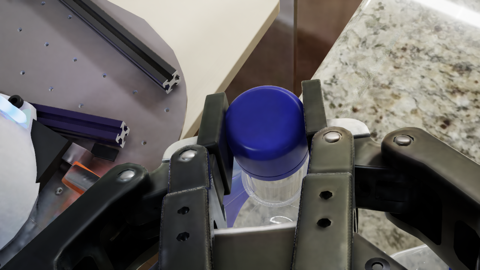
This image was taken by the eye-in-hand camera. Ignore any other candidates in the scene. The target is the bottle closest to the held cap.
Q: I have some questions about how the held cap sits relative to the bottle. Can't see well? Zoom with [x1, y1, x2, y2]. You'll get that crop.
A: [210, 100, 330, 220]
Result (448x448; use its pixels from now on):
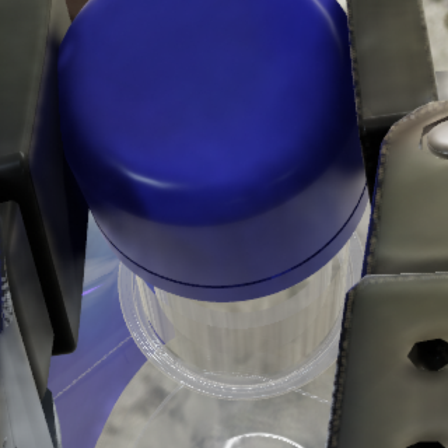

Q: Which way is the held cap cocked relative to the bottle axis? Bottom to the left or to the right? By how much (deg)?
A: right, 4°

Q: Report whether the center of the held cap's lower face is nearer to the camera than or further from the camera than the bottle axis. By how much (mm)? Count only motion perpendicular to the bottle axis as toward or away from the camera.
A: further, 0.3 mm

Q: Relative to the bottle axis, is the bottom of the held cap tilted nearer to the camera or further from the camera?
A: nearer

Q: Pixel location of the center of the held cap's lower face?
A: (229, 171)

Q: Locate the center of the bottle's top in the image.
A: (237, 220)

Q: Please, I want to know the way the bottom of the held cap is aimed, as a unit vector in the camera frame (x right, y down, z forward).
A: [0.18, 0.47, 0.86]

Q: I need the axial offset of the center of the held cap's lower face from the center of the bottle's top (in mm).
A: 14.4 mm

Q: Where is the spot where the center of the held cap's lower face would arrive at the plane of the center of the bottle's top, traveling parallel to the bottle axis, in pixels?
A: (234, 218)
